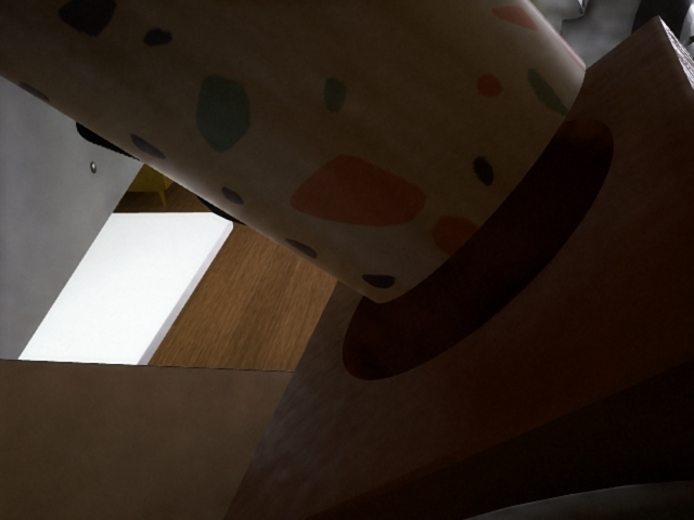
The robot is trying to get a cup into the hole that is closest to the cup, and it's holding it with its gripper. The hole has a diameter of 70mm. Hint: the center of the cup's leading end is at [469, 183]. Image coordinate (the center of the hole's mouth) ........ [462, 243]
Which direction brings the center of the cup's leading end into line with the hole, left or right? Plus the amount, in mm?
9.3 mm left
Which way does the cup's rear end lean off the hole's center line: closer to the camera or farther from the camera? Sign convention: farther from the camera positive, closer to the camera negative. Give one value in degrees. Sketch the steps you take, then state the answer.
If it were straight, the cup would be seen about 74° from end-on
It's seen about 79° from end-on
Its rear end leans 79 - 74 = 5° farther from the camera, so its leading end points closer to the camera
=> 5
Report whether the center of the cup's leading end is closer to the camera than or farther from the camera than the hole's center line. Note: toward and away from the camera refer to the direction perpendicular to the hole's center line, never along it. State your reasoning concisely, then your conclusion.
Leading end at [469, 183], hole at [462, 243]
Gap along the axis ≈ 8.9 mm
Pushed straight in, it lands at [499, 214]
Its miss has a component of 3.7 px closer to the camera
Scale that way ≈ 1.65 px/mm
Offset = 3.7 / 1.65 = 2.2 mm
=> Closer
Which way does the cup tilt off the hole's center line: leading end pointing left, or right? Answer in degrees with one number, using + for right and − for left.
6
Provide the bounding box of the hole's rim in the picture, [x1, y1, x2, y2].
[342, 118, 613, 380]
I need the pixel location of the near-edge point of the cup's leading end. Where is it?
[500, 207]
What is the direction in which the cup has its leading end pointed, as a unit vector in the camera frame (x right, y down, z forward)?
[0.78, 0.61, 0.13]
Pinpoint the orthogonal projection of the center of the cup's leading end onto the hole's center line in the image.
[433, 213]
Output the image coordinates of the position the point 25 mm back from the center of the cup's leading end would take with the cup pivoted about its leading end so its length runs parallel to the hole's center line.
[381, 91]
